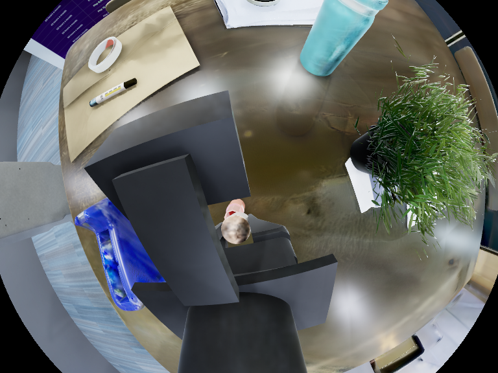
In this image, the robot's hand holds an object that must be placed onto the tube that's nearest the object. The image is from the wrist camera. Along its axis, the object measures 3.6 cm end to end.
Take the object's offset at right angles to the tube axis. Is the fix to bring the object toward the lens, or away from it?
Away from the lens, 3 mm.

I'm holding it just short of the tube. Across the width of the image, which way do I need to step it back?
To the left.

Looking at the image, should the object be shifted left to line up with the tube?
Yes

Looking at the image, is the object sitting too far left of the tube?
No

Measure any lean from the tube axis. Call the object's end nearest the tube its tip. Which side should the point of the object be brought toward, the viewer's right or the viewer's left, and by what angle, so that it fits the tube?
The viewer's left, 4°

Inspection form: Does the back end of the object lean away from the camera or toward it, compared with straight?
The back end leans 8° toward the camera.
